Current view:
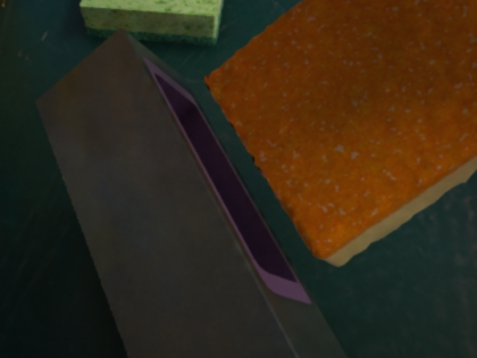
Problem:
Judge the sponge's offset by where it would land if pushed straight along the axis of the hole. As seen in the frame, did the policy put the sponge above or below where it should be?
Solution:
Below
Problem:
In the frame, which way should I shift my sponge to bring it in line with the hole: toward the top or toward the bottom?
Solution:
top
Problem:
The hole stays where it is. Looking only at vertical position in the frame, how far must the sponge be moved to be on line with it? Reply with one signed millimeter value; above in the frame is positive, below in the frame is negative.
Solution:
+7.2 mm
